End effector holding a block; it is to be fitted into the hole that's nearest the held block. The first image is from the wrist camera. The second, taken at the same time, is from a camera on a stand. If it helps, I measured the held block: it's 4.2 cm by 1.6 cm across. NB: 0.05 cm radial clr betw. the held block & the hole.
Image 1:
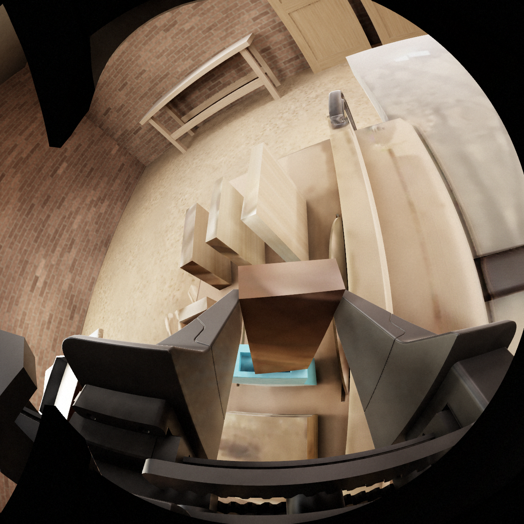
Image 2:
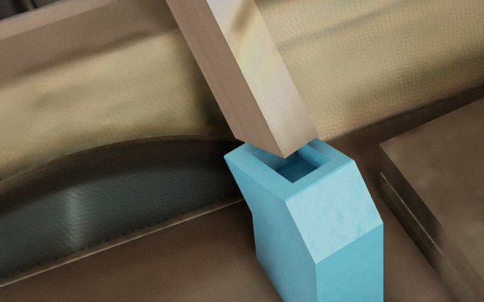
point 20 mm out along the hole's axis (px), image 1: [264, 355]
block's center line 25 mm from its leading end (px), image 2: [248, 81]

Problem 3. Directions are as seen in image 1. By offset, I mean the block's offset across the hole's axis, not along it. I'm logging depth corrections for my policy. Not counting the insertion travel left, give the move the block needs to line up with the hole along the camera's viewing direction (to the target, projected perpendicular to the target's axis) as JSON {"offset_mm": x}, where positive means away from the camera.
{"offset_mm": 1.0}

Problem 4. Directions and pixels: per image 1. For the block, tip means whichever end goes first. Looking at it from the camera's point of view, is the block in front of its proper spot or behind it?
front

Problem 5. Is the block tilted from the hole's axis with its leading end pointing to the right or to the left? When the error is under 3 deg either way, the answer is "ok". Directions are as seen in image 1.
ok

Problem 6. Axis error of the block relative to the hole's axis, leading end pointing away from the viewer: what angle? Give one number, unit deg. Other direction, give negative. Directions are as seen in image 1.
-1
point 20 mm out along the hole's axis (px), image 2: [268, 112]

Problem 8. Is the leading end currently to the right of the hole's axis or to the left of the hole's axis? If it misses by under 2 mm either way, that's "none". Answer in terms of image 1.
right

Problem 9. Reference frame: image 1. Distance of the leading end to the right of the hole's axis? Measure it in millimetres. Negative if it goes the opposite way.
+12.5

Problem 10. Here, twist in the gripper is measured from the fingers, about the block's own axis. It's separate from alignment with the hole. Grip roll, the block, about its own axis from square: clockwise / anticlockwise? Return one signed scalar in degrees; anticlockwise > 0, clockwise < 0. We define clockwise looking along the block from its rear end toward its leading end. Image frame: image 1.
+4
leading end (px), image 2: [275, 136]
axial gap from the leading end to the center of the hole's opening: 4.8 mm
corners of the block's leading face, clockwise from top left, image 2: [235, 138], [267, 116], [318, 135], [284, 158]

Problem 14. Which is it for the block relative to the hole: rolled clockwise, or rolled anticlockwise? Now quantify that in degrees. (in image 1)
6 deg anticlockwise

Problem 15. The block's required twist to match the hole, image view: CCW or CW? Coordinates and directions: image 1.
CW
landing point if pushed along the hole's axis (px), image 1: [280, 364]
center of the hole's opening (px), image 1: [265, 362]
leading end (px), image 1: [280, 362]
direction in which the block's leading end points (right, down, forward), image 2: [0.42, 0.83, 0.38]
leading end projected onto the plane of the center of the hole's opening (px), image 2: [281, 147]
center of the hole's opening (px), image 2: [290, 157]

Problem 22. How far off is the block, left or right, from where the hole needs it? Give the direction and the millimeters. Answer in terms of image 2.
1.6 mm left

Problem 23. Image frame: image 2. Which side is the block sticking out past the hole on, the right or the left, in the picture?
left
